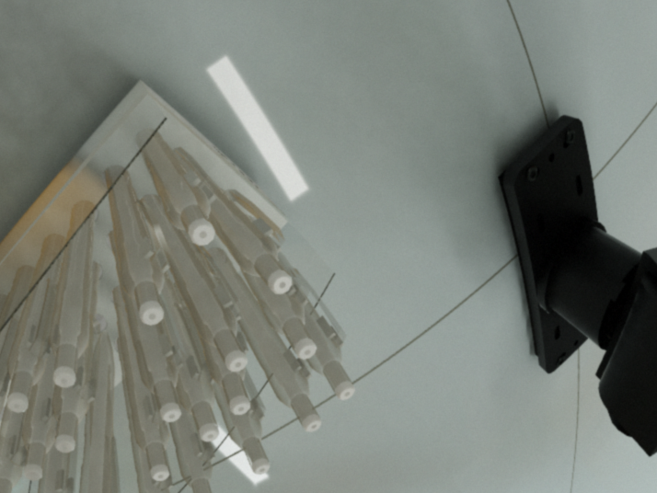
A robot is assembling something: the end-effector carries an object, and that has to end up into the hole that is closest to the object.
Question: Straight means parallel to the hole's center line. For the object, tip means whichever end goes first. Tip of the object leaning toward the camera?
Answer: Yes

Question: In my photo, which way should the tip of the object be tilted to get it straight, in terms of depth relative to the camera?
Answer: Away from the camera

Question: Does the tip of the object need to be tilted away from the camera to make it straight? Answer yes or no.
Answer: yes

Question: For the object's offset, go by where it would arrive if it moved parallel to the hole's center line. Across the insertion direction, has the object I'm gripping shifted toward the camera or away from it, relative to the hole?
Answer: It has shifted toward the camera.

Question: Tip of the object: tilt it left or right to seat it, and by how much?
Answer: Left by 3°

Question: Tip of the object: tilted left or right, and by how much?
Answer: Right by 3°

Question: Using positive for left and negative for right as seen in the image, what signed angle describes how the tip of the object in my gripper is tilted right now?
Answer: -3°

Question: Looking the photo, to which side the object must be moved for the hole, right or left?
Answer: Left
